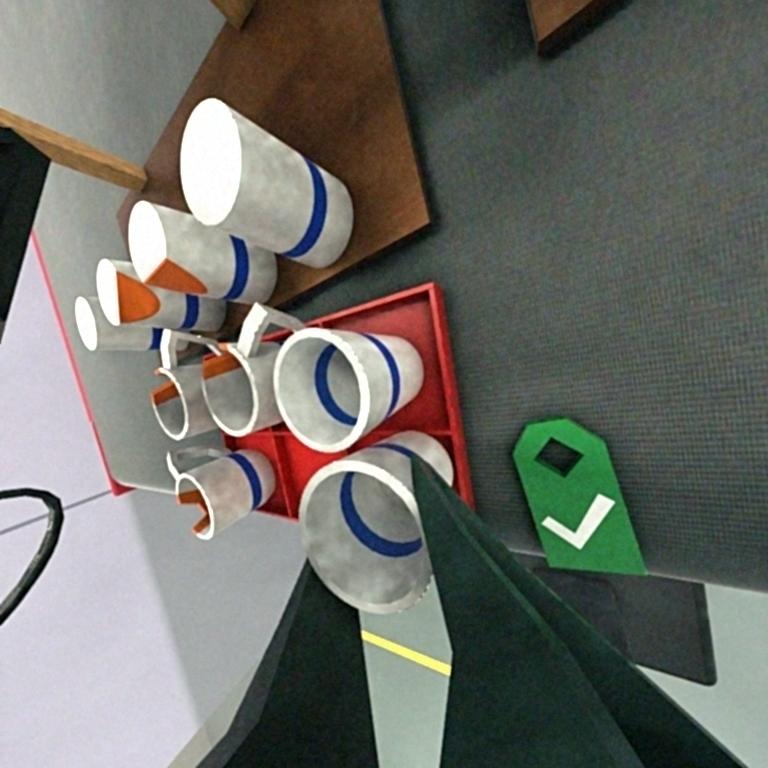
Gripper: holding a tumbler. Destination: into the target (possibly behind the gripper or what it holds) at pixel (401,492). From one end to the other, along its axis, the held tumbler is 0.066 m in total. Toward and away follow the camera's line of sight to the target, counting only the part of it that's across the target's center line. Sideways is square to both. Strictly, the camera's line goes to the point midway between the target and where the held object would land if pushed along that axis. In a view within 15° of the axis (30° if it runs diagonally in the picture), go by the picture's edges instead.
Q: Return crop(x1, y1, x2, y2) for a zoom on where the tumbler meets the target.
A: crop(190, 270, 590, 670)
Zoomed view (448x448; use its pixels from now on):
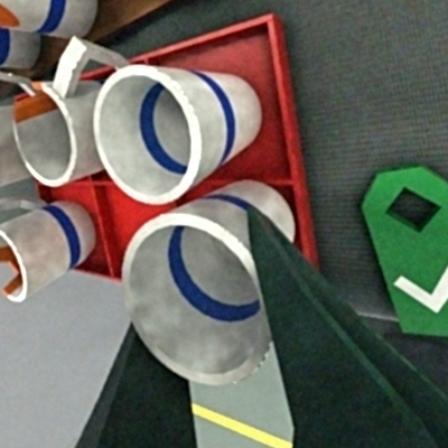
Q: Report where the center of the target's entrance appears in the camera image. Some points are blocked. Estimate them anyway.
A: (236, 248)
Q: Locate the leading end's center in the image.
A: (250, 222)
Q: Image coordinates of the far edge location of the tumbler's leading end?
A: (227, 251)
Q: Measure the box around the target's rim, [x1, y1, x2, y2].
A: [172, 184, 314, 326]
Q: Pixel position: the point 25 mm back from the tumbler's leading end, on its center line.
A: (234, 242)
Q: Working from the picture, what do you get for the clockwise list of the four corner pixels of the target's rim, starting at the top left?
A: (172, 184), (292, 184), (314, 326), (194, 297)
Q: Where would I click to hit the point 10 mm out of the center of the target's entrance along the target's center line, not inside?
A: (228, 258)
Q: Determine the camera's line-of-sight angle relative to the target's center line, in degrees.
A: 41
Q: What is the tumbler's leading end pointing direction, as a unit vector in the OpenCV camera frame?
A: [0.39, -0.04, 0.92]
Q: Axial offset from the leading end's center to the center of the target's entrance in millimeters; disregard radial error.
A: 5.5 mm
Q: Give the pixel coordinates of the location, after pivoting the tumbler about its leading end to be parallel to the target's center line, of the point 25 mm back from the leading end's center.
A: (228, 248)
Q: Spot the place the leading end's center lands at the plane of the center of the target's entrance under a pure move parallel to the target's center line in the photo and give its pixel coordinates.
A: (254, 217)
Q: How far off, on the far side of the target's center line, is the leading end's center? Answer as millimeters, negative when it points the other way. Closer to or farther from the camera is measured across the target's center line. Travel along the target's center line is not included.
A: -23.9
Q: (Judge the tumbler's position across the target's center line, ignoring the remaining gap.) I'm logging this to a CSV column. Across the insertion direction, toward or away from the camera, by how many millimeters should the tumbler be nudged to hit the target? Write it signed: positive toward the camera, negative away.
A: -23.9
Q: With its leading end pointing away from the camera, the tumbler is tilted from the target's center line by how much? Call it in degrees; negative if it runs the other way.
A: 10
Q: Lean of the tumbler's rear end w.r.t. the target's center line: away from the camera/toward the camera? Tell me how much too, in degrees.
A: 10° toward
